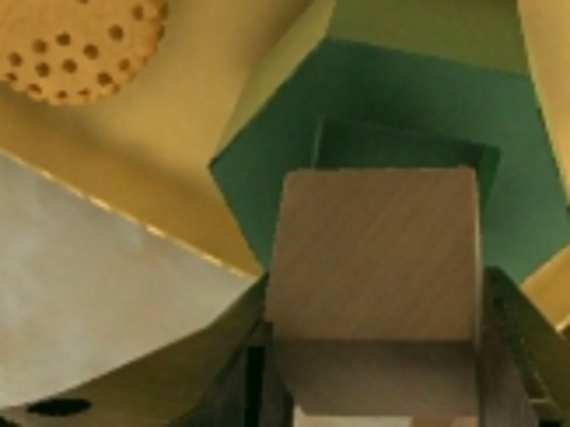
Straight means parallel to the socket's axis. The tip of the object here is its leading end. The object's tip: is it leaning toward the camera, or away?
toward
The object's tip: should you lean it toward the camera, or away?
away
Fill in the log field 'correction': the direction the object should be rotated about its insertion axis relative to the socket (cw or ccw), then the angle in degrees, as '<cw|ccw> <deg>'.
cw 16
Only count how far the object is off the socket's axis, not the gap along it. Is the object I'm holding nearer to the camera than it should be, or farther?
It's nearer than it should be.
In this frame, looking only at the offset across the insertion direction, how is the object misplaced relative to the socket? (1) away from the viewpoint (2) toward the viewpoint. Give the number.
2
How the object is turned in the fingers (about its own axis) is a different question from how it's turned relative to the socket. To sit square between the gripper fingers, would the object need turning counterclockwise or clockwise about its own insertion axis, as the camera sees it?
Clockwise
